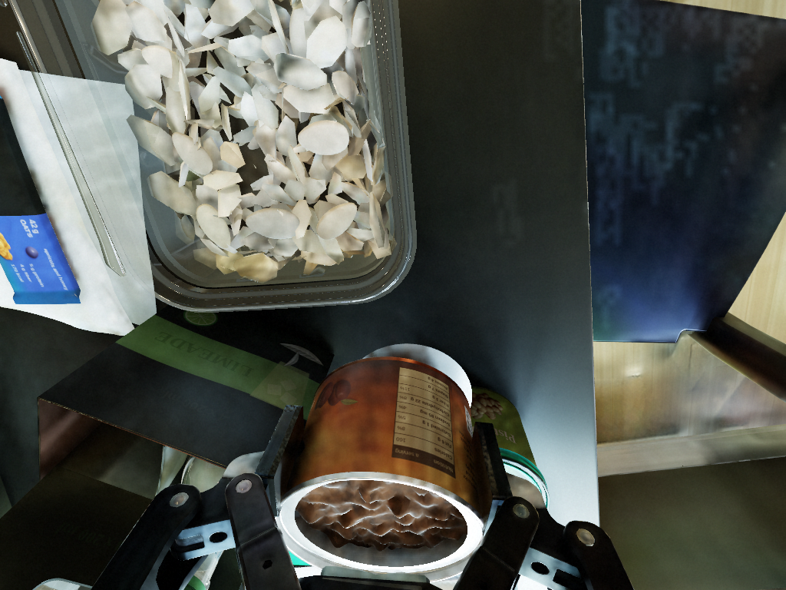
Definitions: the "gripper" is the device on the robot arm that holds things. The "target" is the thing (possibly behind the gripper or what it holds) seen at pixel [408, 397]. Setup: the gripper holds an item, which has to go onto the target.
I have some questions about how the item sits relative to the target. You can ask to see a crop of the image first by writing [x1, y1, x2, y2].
[170, 240, 520, 590]
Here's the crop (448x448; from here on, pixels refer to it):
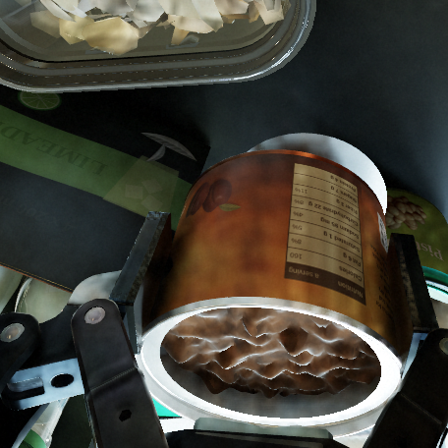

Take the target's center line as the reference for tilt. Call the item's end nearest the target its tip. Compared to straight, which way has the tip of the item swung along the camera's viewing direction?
Toward the camera

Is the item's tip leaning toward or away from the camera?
It's leaning toward the camera.

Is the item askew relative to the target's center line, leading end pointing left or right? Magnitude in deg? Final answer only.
0°

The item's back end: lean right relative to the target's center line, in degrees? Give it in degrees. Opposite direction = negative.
0

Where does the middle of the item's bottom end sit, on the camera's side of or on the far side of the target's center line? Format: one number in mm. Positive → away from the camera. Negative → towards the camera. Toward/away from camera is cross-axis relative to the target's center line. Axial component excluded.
2.3

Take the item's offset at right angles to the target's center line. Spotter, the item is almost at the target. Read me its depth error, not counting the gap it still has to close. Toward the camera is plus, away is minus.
-2.3 mm
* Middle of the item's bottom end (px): (283, 224)
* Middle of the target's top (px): (305, 201)
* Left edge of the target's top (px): (224, 195)
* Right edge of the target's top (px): (386, 208)
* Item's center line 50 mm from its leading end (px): (271, 346)
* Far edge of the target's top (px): (300, 261)
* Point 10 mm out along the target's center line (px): (304, 217)
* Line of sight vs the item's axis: 51°

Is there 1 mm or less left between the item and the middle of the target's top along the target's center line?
No
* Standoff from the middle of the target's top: 12.5 mm
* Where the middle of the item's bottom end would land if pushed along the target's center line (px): (285, 204)
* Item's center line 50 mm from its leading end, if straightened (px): (272, 334)
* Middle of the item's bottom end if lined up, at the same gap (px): (304, 221)
